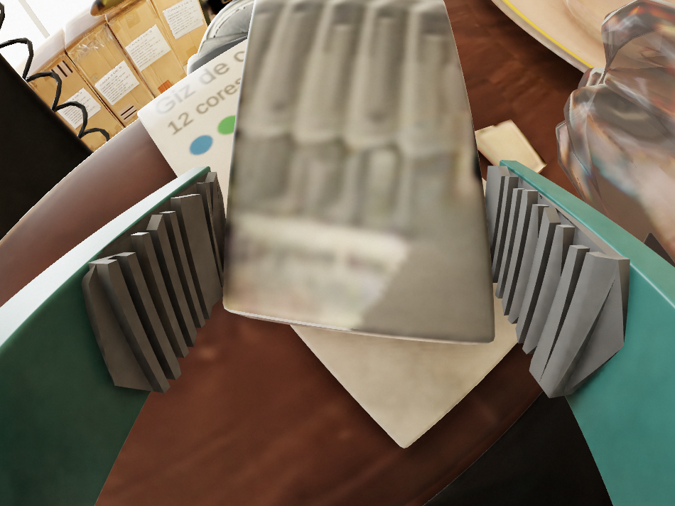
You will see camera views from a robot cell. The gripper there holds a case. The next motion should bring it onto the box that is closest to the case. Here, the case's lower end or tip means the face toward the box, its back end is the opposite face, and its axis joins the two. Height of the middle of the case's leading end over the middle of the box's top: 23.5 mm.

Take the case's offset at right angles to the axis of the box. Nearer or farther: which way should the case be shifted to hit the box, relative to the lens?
Farther
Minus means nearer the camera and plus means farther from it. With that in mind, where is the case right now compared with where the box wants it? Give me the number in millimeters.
-13.1 mm
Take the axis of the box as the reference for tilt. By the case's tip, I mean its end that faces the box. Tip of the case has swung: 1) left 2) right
2
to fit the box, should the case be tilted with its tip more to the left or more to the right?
left
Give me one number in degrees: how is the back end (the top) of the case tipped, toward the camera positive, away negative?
+11°
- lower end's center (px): (355, 154)
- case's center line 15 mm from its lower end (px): (353, 128)
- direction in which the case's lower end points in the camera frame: [0.07, 0.20, 0.98]
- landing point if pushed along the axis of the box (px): (357, 196)
